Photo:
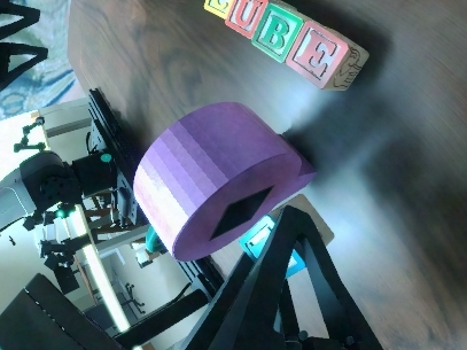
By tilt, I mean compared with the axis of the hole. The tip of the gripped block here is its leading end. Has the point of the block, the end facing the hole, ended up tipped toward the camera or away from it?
Toward the camera
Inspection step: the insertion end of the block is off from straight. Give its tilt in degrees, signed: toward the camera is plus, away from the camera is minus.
8°
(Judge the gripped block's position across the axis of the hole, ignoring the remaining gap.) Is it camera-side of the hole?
Yes.
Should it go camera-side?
No.
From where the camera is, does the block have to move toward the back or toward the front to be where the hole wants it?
back
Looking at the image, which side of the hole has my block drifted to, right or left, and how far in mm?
Right, 10.5 mm
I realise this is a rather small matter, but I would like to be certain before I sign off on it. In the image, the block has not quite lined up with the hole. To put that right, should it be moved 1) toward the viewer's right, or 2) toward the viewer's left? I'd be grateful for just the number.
2
